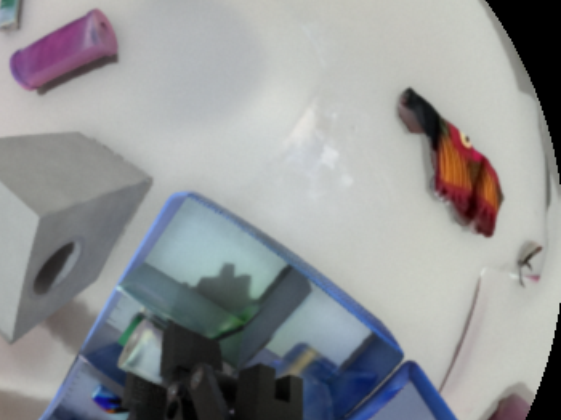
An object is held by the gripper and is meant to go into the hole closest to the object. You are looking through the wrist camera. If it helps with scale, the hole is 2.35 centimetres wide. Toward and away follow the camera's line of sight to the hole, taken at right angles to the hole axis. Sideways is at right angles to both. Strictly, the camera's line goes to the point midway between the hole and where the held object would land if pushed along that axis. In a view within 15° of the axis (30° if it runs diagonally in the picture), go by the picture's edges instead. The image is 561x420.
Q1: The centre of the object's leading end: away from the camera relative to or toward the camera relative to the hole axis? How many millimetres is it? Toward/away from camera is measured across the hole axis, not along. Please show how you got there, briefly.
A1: Leading end at [131, 343], hole at [57, 269]
Gap along the axis ≈ 35.2 mm
Pushed straight in, it lands at [55, 279]
Its miss has a component of 5.0 px away from the camera
Scale that way ≈ 0.98 px/mm
Offset = 5.0 / 0.98 = 5.1 mm
Answer: 5.1 mm away
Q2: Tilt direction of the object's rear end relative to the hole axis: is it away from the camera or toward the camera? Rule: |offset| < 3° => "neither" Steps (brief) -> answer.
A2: If it were straight, the object would be seen about 90° from end-on
It's seen about 100° from end-on
Its rear end leans 100 - 90 = 10° away from the camera, so its leading end points toward the camera
Answer: Away
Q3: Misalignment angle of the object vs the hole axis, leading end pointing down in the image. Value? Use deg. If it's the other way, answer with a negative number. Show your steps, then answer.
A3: Leading end at [131, 343]
10 mm back along its center line: [156, 356]
If it were straight, that would be at [154, 361]
The difference has a component of 4.8 px up in the image
At about 2.89 px/mm, that's 4.8 / 2.89 = 1.7 mm
Its rear end leans asin(1.7 / 10) = 10° that way, so its leading end points down in the image
Answer: 10
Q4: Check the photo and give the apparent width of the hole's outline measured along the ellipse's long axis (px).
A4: 68
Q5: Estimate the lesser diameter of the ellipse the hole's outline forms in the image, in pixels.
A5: 25
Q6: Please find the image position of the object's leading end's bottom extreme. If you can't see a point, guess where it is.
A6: [117, 366]
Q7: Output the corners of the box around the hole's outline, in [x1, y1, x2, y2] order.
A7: [32, 241, 81, 295]
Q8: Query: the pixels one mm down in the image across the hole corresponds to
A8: 2.9
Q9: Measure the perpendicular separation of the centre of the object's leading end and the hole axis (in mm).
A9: 6.0
